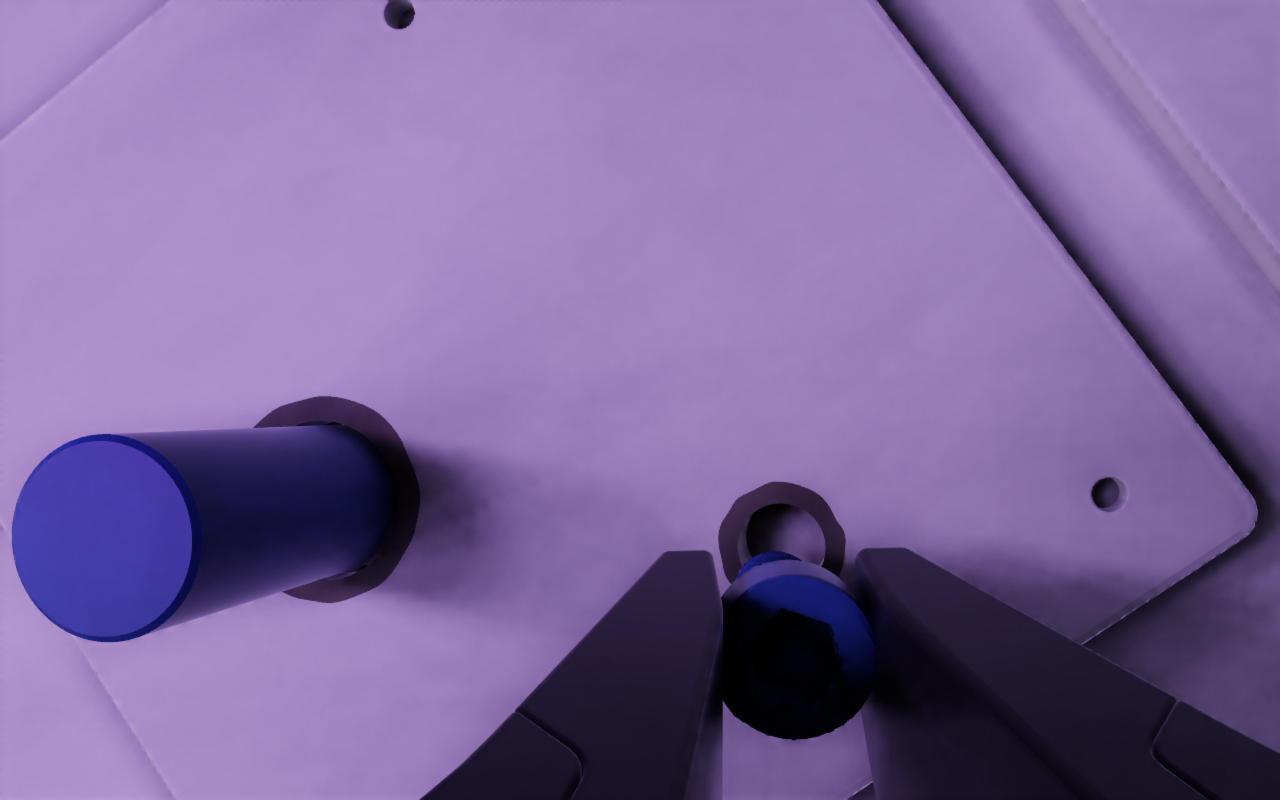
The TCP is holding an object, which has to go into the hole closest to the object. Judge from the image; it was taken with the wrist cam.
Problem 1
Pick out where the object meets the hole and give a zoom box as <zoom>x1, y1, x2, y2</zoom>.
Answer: <zoom>670, 440, 910, 680</zoom>
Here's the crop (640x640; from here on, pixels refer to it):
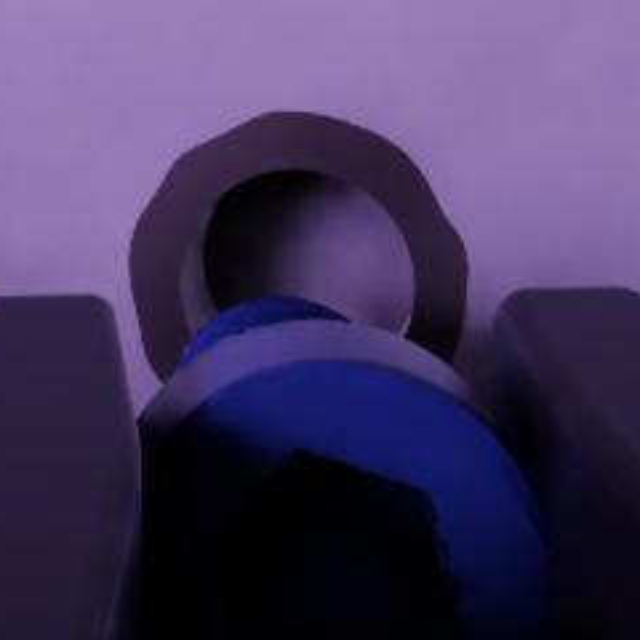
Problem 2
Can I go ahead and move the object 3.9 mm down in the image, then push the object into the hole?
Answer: No. That move goes the wrong way. Tilt the object's rear end 7° left, pivoting on its leading end. Move the object 3.9 mm up in the image. Then push it straight in.
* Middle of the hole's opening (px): x=296, y=285
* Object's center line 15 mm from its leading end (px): x=303, y=478
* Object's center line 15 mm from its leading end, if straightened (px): x=245, y=470
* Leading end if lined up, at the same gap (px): x=288, y=298
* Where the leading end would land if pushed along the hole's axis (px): x=286, y=388
